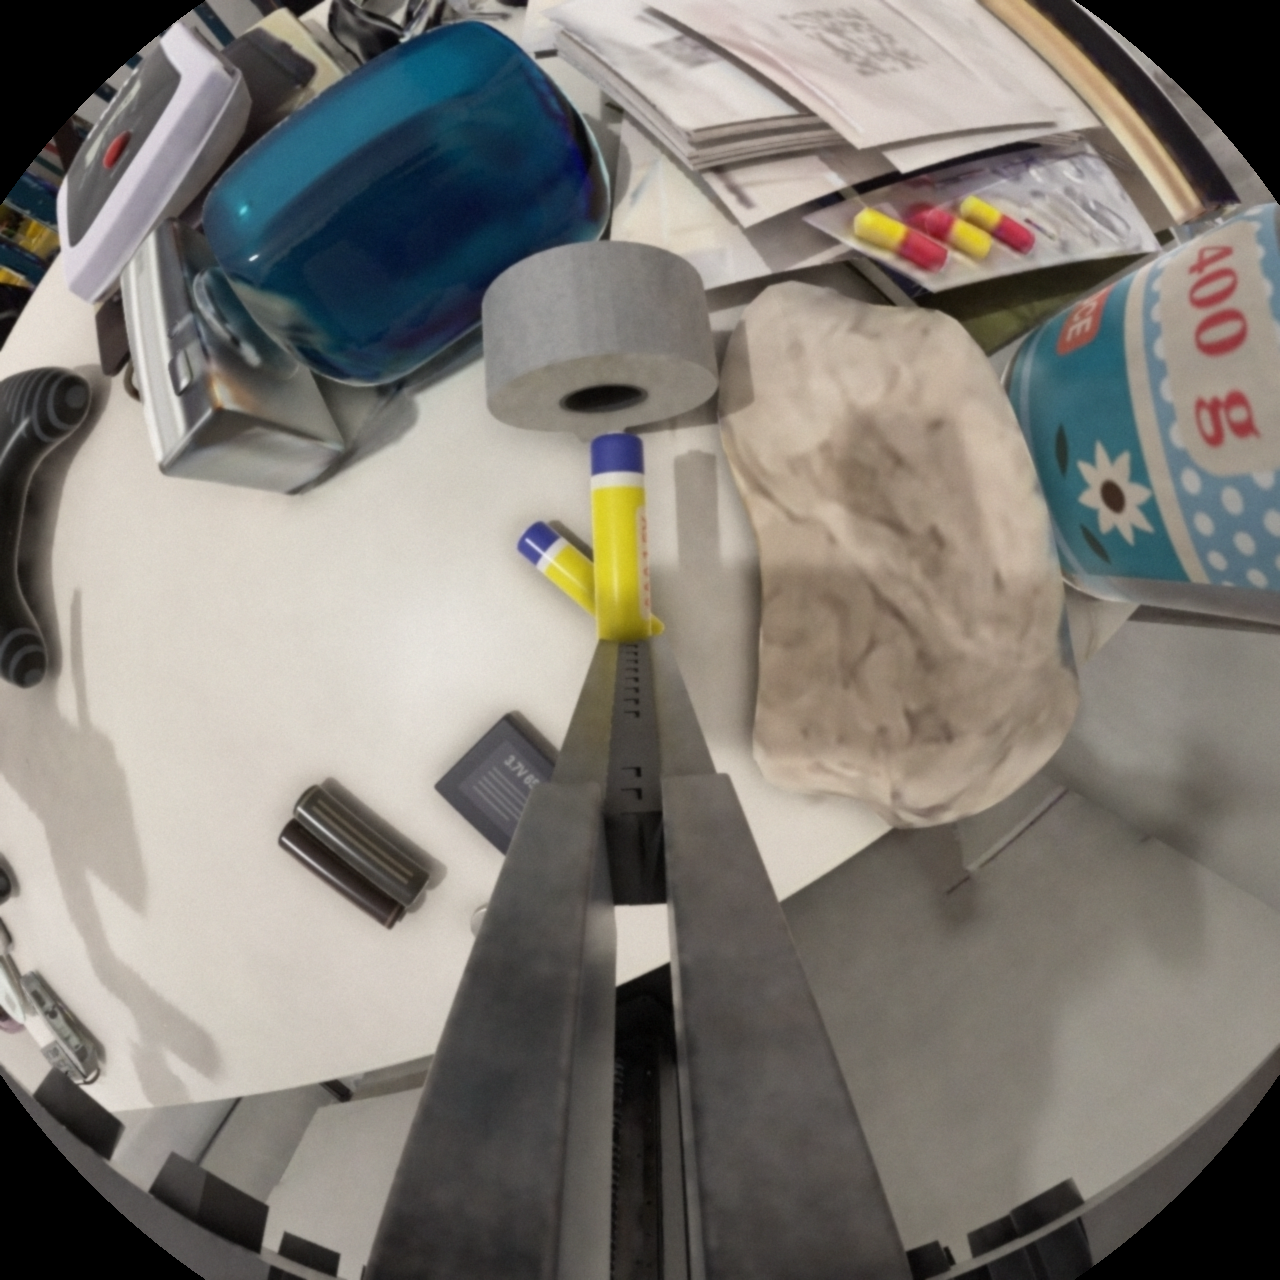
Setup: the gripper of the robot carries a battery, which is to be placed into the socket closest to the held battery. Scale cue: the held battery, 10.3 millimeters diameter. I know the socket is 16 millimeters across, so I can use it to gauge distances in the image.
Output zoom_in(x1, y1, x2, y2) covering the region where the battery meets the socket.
zoom_in(410, 300, 720, 610)
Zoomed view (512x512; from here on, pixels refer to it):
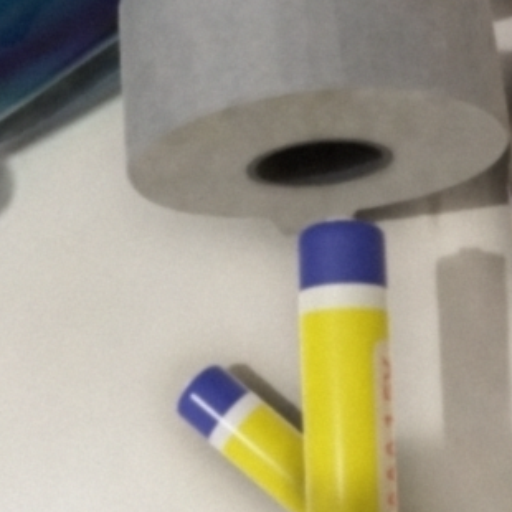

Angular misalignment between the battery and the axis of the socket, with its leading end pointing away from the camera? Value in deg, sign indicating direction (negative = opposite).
0

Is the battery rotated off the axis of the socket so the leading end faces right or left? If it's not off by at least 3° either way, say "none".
right

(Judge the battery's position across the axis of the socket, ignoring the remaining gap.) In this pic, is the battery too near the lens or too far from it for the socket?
Too near

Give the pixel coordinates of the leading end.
(341, 219)

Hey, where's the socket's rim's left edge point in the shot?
(255, 172)

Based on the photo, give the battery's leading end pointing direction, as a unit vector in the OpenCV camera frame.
[-0.04, -0.99, -0.11]

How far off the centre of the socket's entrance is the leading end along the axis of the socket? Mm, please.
9.0 mm

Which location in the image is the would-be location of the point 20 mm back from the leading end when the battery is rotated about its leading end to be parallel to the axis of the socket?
(359, 387)
